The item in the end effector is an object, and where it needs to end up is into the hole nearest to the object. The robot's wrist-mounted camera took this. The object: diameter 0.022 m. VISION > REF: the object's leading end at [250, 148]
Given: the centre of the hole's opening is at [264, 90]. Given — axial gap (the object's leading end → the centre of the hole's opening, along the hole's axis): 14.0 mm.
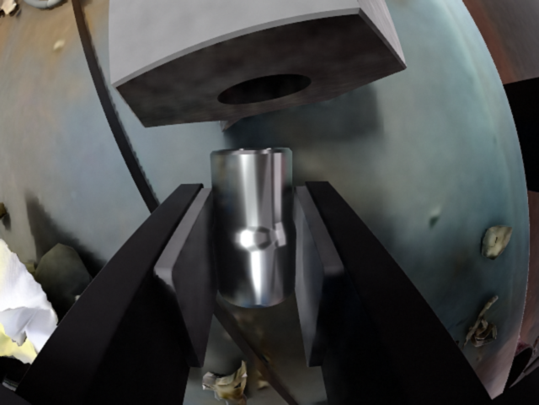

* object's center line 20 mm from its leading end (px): [253, 227]
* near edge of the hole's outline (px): [264, 76]
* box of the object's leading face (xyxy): [209, 147, 291, 151]
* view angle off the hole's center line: 75°
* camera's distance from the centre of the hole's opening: 6.5 cm
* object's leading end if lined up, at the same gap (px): [275, 144]
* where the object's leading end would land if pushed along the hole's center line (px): [239, 93]
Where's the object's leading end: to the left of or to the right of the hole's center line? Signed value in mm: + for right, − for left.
-6.2
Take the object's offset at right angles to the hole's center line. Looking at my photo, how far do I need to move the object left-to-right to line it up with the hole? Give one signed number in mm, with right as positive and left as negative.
+6.2 mm
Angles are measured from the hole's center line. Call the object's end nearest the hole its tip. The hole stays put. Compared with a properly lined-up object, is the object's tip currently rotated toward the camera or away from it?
The tip is rotated 4° toward the camera.
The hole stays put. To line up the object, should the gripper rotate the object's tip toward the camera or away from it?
Rotate the tip 4° away from the camera.
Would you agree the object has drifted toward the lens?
Yes
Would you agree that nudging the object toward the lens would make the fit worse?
Yes
